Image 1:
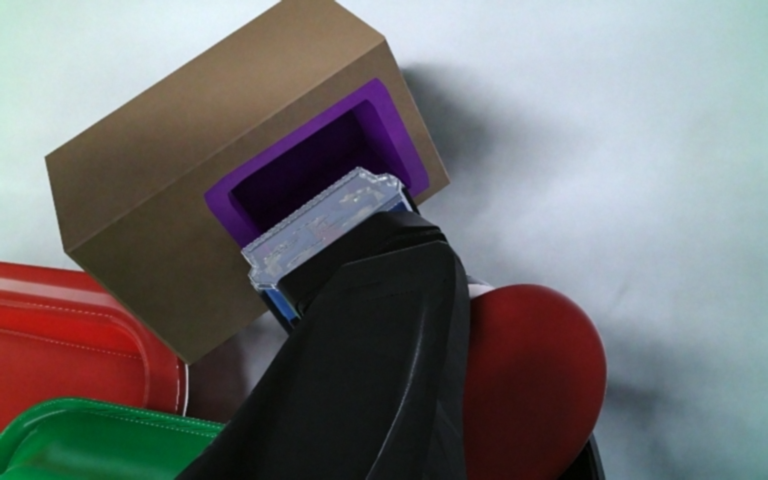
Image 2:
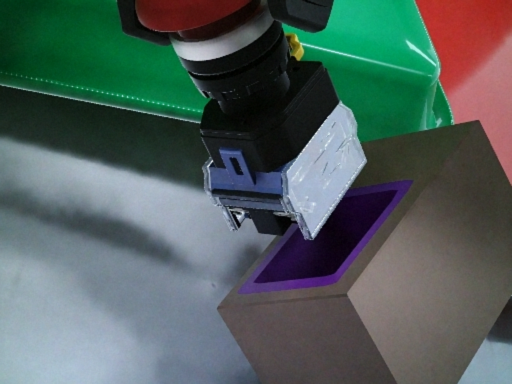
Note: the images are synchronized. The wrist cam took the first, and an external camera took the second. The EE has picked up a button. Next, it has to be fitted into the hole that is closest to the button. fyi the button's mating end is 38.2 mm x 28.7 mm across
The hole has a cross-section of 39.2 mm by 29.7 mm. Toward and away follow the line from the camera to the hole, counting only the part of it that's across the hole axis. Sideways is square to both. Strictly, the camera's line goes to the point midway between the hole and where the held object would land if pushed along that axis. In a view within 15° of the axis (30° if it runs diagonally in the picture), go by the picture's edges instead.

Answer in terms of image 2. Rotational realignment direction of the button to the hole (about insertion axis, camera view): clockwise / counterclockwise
counterclockwise
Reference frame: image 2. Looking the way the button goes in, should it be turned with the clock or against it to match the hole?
Against it
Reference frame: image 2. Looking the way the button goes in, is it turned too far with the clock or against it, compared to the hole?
With it
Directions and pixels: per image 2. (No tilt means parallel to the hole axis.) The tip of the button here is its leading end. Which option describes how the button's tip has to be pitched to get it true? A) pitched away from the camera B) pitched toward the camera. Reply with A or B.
B
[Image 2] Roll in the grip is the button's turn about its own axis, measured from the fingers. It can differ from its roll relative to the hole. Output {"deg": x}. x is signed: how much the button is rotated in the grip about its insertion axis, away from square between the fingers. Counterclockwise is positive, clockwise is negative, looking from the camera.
{"deg": -7}
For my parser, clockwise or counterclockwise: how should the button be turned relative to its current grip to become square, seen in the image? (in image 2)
counterclockwise
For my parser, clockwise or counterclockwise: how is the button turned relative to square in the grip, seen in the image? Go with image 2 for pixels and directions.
clockwise
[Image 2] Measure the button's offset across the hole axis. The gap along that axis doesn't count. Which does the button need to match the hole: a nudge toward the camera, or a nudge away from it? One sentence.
It needs a nudge toward the camera.
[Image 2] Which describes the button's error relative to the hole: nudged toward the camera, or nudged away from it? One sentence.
It's nudged away from the camera.
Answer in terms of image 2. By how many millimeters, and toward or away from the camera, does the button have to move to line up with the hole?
11.9 mm toward the camera.
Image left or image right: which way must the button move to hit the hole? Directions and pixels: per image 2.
Image right
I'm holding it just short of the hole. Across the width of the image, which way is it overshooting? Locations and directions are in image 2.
To the left.
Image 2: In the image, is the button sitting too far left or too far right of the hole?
Left
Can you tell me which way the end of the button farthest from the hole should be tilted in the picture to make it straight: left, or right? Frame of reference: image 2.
Left
